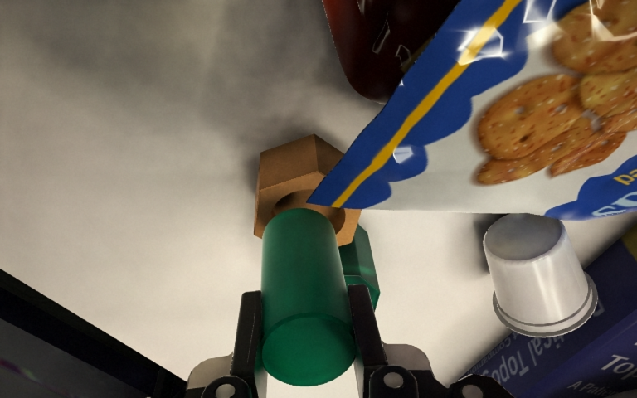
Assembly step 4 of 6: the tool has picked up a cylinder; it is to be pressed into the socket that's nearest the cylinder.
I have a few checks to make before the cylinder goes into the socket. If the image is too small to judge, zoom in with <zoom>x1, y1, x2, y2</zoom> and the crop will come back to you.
<zoom>160, 118, 440, 398</zoom>
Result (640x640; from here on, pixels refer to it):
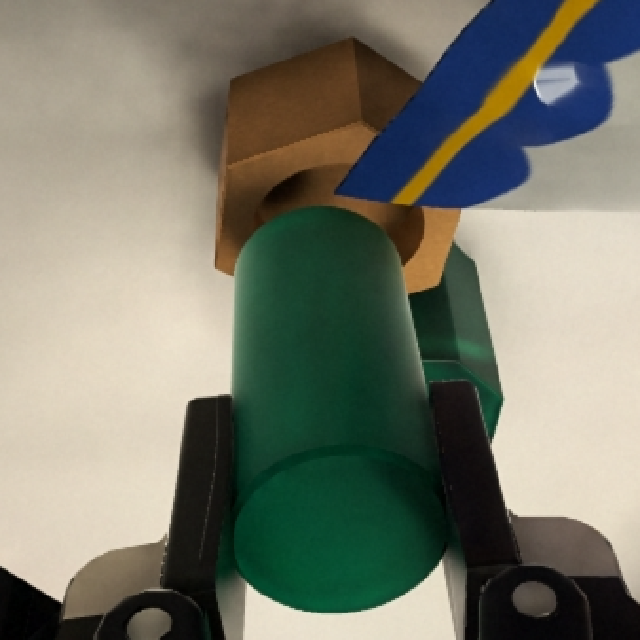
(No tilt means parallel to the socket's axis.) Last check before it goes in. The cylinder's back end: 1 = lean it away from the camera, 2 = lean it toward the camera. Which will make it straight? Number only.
1
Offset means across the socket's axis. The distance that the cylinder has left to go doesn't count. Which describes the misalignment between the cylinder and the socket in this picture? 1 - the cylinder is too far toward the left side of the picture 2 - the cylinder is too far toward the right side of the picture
1
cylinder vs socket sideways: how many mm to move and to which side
4 mm, right
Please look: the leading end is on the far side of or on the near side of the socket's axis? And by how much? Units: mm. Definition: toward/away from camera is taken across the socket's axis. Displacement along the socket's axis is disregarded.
0 mm
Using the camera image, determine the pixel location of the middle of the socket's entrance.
[338, 230]
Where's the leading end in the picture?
[318, 277]
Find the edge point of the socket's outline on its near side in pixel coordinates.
[335, 163]
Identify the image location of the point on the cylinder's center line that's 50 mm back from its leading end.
[331, 471]
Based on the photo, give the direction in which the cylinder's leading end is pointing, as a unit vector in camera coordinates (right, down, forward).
[-0.07, -0.46, 0.88]
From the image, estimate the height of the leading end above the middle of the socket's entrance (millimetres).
11 mm
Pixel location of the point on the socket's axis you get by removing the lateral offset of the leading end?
[341, 273]
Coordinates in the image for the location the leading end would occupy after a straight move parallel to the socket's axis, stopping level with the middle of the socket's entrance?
[316, 233]
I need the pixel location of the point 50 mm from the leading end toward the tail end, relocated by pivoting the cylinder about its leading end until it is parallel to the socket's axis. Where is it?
[330, 526]
